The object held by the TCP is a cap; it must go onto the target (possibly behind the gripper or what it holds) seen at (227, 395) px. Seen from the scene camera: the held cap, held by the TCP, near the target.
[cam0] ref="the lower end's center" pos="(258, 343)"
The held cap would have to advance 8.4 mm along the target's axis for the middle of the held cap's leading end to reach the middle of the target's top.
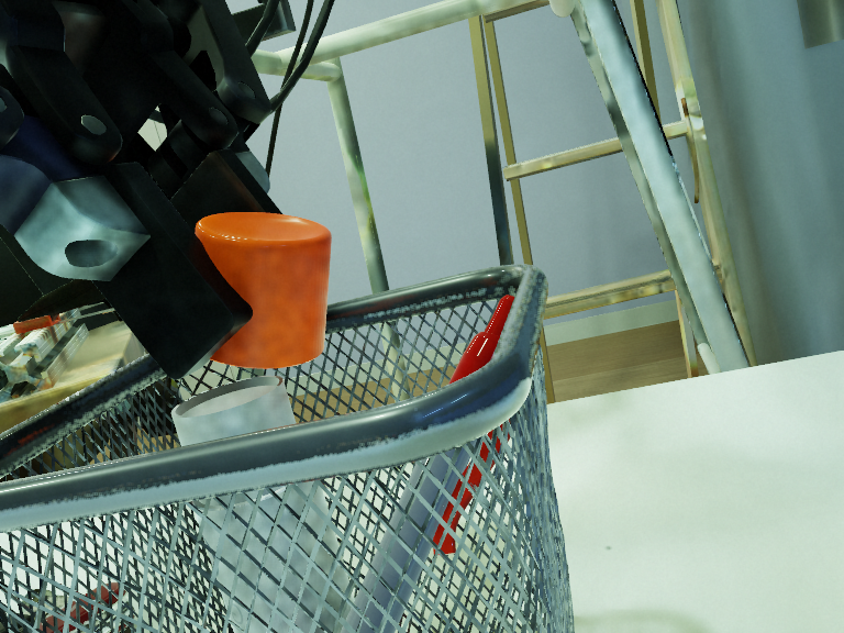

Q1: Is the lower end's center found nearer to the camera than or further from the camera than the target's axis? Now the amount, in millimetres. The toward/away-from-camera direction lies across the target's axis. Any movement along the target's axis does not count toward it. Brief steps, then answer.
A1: Lower end at (258, 343), target at (227, 395)
Gap along the axis ≈ 8.4 mm
Pushed straight on, it lands at (270, 381)
Its miss has a component of 0.2 px further from the camera
Scale that way ≈ 1.01 px/mm
Offset = 0.2 / 1.01 = 0.2 mm
Answer: further, 0.2 mm
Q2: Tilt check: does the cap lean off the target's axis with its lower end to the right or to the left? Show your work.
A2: Lower end at (258, 343)
20 mm back along its center line: (263, 251)
If it were straight, that would be at (231, 251)
The difference has a component of 30.3 px to the right
At about 5.01 px/mm, that's 30.3 / 5.01 = 6.0 mm
Its back end leans asin(6.0 / 20) = 17° that way, so its lower end points to the left
Answer: left
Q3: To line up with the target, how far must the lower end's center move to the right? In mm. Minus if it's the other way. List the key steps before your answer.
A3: Lower end at (258, 343), target at (227, 395)
Gap along the axis ≈ 8.4 mm
Pushed straight on, it lands at (270, 381)
Its miss has a component of 44.6 px to the right
Scale that way ≈ 4.9 px/mm
Offset = 44.6 / 4.9 = 9.1 mm
Answer: -9.1
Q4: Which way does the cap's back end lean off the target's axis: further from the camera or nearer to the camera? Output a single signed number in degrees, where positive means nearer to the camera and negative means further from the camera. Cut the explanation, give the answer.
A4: 13
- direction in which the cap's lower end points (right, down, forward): [-0.11, 0.94, 0.32]
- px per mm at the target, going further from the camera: 1.0
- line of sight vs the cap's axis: 69°
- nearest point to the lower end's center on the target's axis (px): (215, 356)
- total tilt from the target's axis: 22°
